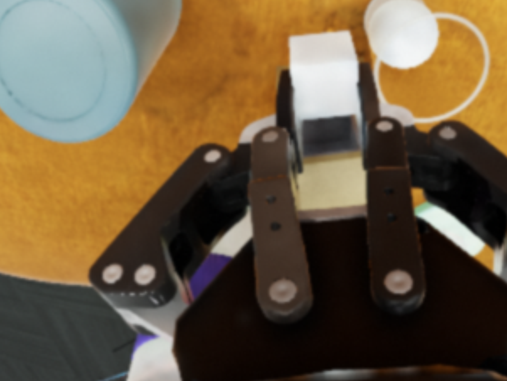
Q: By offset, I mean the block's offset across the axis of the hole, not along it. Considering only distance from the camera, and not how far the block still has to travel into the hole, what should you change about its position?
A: Move it farther from the camera

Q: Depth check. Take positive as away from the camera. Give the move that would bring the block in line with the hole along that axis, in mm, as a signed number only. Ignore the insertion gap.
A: +3.7

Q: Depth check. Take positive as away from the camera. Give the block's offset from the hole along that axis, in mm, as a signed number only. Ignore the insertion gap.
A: -3.7

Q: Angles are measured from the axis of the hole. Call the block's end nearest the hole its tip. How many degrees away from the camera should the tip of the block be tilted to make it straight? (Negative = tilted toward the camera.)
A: -5°

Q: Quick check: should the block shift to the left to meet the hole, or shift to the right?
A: It should shift to the left.
